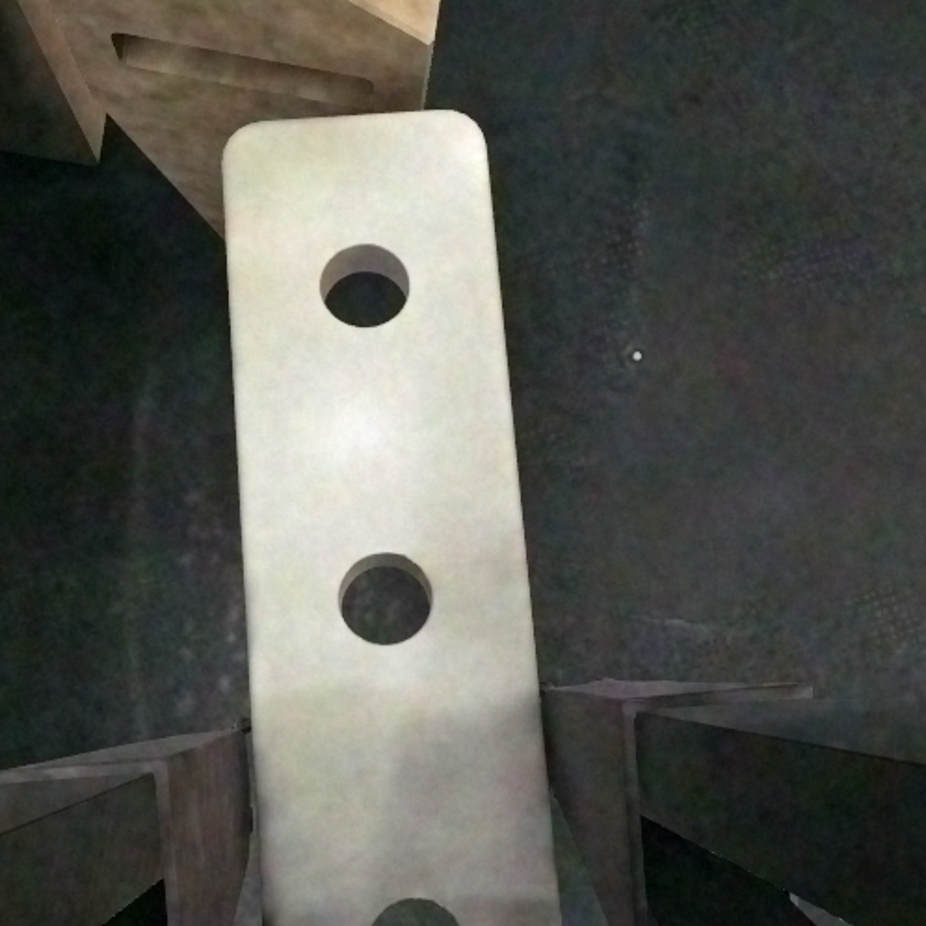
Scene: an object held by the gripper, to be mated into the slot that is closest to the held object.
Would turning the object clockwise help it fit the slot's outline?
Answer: Yes.
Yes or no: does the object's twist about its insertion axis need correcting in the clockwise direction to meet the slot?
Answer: Yes
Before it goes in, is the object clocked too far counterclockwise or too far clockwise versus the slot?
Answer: counterclockwise
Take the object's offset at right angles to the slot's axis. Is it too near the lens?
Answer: Yes
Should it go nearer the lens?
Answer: No
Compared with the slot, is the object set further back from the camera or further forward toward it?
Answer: Further forward
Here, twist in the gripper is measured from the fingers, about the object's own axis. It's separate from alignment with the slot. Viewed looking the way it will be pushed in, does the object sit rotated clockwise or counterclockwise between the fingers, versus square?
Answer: clockwise
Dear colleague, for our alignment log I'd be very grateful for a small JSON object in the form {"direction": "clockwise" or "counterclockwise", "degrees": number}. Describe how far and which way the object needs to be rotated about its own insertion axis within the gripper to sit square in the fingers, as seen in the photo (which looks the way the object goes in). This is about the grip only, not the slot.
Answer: {"direction": "counterclockwise", "degrees": 2}
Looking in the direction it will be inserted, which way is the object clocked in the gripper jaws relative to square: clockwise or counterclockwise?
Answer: Clockwise
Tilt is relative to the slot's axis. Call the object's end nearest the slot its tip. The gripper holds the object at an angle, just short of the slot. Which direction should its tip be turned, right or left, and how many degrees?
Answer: Right, 11 degrees
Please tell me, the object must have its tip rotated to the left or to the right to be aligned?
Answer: To the right.
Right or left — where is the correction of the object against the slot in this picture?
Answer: Left
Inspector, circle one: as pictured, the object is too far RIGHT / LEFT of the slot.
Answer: Right
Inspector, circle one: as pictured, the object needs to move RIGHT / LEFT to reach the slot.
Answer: Left
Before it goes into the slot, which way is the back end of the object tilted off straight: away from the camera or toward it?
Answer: The back end is tilted 10° toward the camera.
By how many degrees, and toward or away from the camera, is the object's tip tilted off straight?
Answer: 10 degrees, away from the camera.
